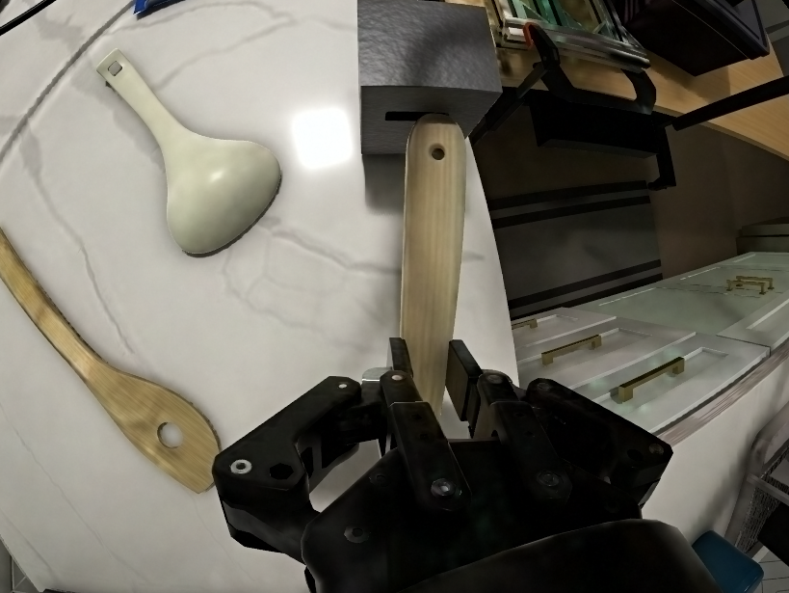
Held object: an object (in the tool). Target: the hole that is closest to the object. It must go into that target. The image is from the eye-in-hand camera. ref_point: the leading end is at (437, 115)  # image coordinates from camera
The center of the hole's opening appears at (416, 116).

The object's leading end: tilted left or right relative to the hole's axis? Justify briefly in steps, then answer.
Leading end at (437, 115)
50 mm back along its center line: (432, 217)
If it were straight, that would be at (444, 217)
The difference has a component of 12.3 px left
At about 2.21 px/mm, that's 12.3 / 2.21 = 5.6 mm
Its rear end leans asin(5.6 / 50) = 6° that way, so its leading end points right
So: Right

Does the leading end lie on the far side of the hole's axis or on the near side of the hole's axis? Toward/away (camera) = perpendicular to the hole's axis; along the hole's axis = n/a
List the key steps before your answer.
Leading end at (437, 115), hole at (416, 116)
Gap along the axis ≈ 2.5 mm
Pushed straight in, it lands at (437, 111)
Its miss has a component of 4.3 px to the near side
Scale that way ≈ 0.84 px/mm
Offset = 4.3 / 0.84 = 5.1 mm
So: Near side

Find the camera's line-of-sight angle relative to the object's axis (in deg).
66

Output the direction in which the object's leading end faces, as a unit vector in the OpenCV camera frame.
[0.07, -0.98, -0.16]
